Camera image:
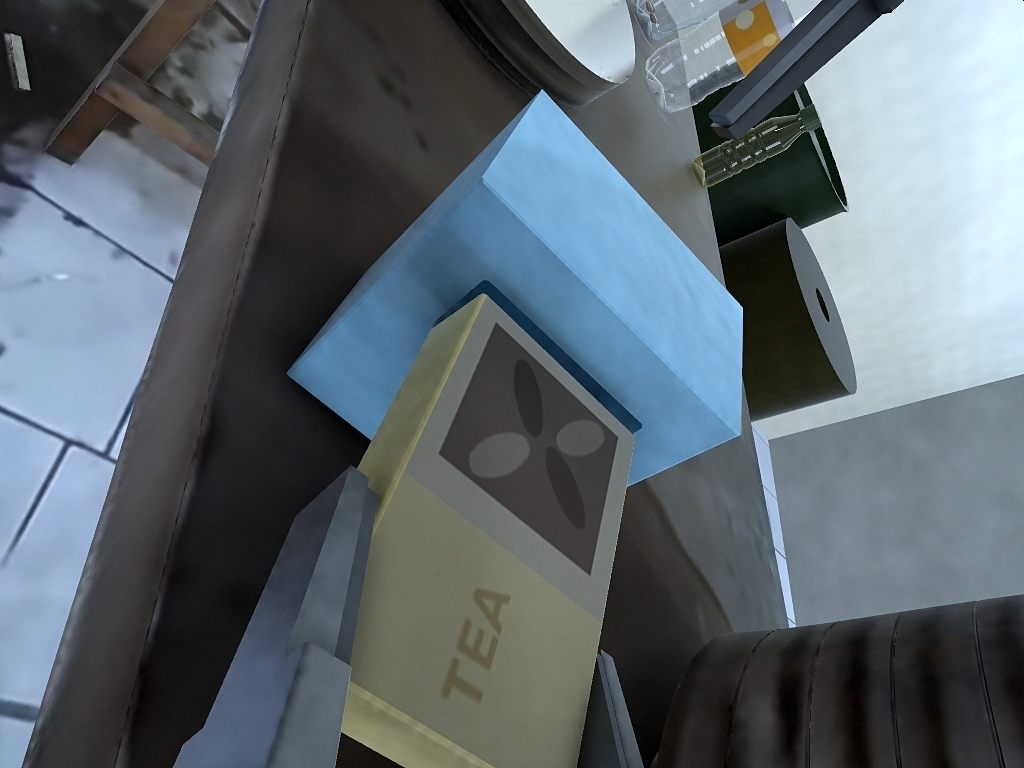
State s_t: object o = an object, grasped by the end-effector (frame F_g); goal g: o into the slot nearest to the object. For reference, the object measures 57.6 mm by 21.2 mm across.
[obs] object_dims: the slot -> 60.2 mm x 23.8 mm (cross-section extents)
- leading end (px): [536, 383]
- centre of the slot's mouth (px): [538, 377]
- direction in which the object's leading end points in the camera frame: [0.26, -0.68, 0.68]
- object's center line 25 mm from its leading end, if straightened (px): [511, 452]
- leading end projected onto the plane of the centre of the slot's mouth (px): [543, 365]
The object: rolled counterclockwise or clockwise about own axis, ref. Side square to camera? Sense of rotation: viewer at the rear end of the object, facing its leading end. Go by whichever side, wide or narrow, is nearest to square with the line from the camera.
clockwise
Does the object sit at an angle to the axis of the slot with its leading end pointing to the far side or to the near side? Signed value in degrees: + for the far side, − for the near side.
-4
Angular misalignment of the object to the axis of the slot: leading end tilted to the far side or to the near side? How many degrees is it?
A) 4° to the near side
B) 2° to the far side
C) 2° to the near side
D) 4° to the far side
A
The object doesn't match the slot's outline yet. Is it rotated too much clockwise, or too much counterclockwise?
It's rotated too much clockwise.
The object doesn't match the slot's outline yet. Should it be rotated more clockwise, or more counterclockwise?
It should be rotated more counterclockwise.
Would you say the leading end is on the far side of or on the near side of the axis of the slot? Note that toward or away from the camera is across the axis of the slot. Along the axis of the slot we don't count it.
near side
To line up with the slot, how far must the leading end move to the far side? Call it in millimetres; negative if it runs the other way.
+4
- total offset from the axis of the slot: 4 mm
